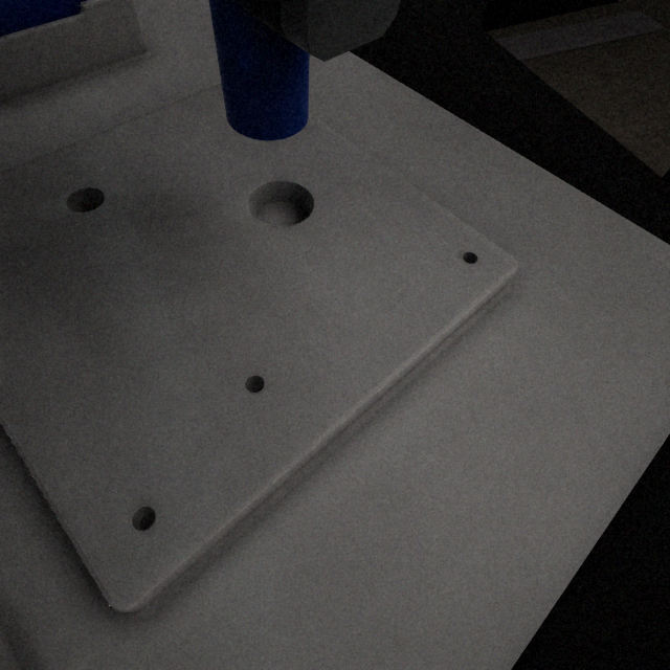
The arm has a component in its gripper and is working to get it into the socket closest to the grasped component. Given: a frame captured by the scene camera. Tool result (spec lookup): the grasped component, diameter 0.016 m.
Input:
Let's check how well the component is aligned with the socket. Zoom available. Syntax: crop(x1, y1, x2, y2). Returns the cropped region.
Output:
crop(20, 0, 430, 410)
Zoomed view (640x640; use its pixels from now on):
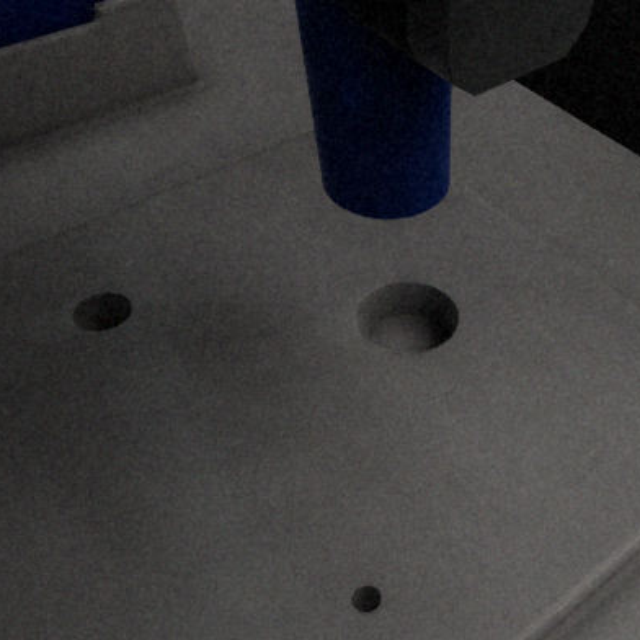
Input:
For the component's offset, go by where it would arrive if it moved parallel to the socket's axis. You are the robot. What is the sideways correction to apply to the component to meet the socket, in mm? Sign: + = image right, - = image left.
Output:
+1.7 mm
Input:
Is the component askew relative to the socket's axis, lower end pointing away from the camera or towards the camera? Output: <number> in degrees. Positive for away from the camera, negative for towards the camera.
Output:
0
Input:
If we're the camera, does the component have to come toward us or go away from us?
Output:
away from us
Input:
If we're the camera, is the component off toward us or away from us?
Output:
toward us
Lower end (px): [386, 182]
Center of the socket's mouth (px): [406, 315]
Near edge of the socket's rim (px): [409, 352]
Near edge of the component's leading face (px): [389, 222]
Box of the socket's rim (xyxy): [355, 281, 458, 352]
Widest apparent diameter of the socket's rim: 103 px
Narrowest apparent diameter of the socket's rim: 71 px
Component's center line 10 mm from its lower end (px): [381, 101]
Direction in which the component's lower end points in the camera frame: [-0.06, 0.52, 0.85]
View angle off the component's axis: 57°
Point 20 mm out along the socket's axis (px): [400, 208]
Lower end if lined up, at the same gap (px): [397, 145]
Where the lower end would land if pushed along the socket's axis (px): [399, 351]
